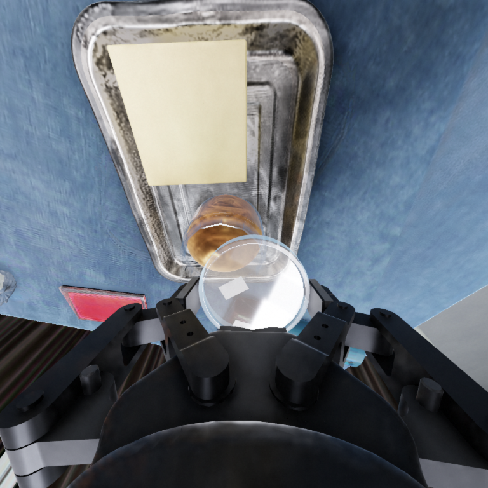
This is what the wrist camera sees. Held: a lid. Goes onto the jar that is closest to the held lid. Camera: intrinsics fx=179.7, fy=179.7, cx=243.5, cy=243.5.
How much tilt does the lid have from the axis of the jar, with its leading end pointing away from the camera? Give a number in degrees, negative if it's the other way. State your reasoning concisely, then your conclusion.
Leading end at [253, 285]
10 mm back along its center line: [253, 290]
If it were straight, that would be at [254, 294]
The difference has a component of 3.2 px closer to the camera
At about 0.9 px/mm, that's 3.2 / 0.9 = 3.6 mm
Its tail end leans asin(3.6 / 10) = 21° that way, so its leading end points farther from the camera
So: +21

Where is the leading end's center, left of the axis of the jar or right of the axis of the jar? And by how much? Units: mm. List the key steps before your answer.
Leading end at [253, 285], jar at [223, 260]
Gap along the axis ≈ 26.7 mm
Pushed straight on, it lands at [251, 264]
Its miss has a component of 28.9 px right
Scale that way ≈ 1.07 px/mm
Offset = 28.9 / 1.07 = 27.0 mm
So: Right, 27.0 mm

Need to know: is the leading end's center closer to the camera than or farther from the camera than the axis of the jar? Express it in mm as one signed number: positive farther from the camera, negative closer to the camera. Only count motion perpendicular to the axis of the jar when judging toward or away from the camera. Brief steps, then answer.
Leading end at [253, 285], jar at [223, 260]
Gap along the axis ≈ 26.7 mm
Pushed straight on, it lands at [251, 264]
Its miss has a component of 2.8 px farther from the camera
Scale that way ≈ 0.83 px/mm
Offset = 2.8 / 0.83 = 3.4 mm
So: +3.4

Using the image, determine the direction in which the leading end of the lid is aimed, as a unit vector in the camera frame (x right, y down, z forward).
[0.06, -0.21, 0.97]
